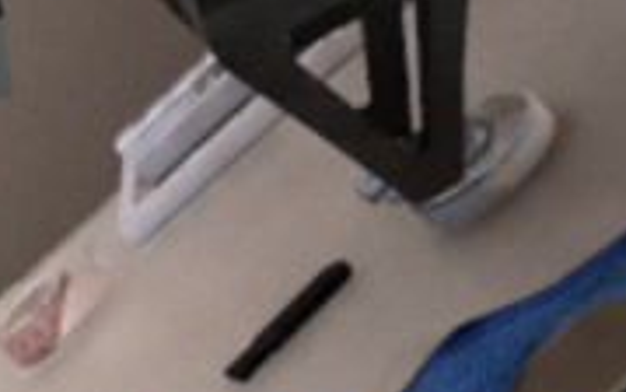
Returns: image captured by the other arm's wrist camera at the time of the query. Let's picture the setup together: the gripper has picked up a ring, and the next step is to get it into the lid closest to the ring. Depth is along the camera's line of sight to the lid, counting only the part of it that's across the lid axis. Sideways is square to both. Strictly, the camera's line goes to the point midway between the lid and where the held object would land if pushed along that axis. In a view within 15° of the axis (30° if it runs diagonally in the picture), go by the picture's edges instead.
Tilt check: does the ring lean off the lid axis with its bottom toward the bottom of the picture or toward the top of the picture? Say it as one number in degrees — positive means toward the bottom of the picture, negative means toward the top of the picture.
14

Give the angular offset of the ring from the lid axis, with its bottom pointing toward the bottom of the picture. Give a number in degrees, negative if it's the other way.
14

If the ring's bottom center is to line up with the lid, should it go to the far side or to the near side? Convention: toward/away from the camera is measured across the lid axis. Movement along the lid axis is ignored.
far side

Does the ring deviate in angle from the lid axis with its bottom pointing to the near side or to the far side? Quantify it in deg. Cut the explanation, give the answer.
6 degrees to the far side

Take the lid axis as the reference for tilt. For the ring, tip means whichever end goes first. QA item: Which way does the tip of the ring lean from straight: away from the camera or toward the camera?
The tip leans 6° away from the camera.

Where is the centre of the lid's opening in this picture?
[464, 149]

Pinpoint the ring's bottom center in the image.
[427, 165]

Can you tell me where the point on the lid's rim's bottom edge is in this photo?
[405, 202]

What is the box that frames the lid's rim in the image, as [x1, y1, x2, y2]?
[404, 92, 528, 205]

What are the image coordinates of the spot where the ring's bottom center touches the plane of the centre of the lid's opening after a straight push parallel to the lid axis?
[459, 196]

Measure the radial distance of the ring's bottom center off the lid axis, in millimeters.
27
